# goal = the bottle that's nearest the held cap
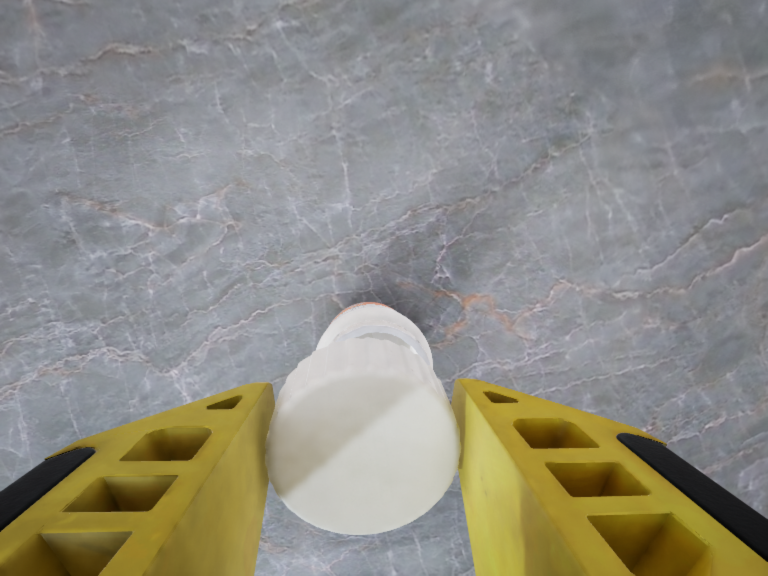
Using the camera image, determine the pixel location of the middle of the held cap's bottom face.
[362, 417]
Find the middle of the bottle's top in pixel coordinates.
[376, 382]
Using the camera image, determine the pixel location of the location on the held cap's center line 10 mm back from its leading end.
[364, 443]
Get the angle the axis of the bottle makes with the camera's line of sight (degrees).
14
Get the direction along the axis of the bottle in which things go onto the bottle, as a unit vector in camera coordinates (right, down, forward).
[-0.06, 0.00, 1.00]
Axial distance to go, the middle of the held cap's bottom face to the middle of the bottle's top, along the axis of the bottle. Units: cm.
Can't tell exactly from nearly end-on: roughly 2.00 to 3.40 cm. A side view would help.
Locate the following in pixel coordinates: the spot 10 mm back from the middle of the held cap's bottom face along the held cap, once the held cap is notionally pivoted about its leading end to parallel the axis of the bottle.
[363, 432]
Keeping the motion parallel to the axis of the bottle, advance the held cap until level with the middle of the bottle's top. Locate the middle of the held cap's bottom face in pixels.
[362, 389]
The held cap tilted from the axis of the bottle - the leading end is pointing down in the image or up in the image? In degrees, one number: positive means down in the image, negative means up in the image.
-15
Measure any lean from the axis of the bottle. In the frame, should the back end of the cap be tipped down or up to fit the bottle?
up
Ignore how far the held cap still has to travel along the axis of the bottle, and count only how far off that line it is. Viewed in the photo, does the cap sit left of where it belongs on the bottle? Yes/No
Yes
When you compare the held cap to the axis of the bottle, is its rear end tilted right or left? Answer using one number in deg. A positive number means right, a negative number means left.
1
